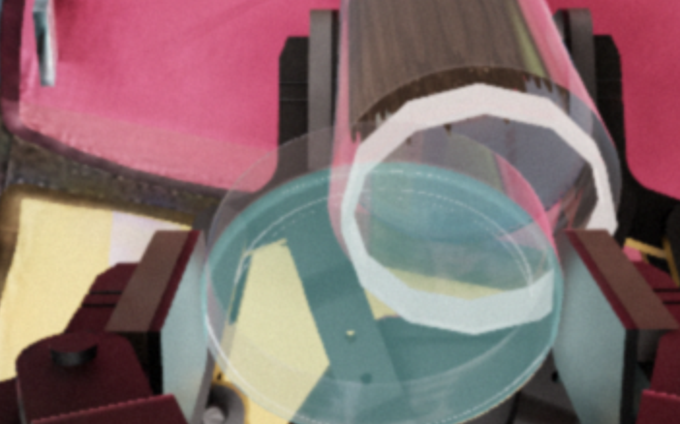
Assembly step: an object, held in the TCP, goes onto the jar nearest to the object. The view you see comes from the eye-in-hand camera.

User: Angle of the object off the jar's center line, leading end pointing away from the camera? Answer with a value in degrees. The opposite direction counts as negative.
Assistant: -4

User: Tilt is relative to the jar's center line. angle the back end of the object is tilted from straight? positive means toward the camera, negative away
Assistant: -4°

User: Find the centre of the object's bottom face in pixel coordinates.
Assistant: (379, 263)

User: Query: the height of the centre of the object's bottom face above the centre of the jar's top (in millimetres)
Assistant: 16.9

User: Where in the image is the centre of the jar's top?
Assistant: (479, 227)

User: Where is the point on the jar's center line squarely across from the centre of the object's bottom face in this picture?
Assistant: (491, 288)

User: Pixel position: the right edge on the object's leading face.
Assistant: (551, 244)

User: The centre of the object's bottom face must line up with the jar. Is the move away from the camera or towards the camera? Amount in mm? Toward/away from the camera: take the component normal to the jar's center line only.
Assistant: 7.4 mm away

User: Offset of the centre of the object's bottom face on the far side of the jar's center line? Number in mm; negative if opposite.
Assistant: -7.4

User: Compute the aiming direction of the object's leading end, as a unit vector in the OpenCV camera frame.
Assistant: [-0.02, -0.52, 0.86]

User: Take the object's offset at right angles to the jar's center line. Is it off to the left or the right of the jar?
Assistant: left

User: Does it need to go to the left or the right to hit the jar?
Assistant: right

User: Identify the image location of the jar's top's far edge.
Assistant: (489, 333)

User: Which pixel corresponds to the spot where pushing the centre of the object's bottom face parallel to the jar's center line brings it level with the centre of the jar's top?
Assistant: (377, 204)

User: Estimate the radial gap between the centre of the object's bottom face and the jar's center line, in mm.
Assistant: 18.7
